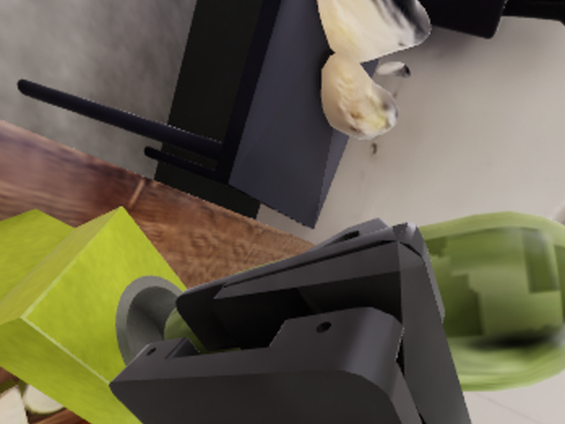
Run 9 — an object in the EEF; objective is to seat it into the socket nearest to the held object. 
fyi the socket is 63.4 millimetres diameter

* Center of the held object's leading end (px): [194, 337]
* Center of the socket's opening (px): [169, 338]
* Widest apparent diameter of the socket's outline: 108 px
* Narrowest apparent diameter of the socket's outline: 70 px
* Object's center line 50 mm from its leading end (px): [255, 330]
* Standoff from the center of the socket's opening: 8 mm
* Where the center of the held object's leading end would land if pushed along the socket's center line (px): [183, 340]
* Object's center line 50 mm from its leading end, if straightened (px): [266, 317]
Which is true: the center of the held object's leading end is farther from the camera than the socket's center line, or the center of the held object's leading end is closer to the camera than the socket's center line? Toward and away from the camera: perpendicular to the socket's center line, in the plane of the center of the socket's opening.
Farther
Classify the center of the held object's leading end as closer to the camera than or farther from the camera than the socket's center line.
Farther
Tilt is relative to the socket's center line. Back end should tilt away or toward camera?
away
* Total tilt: 17.7°
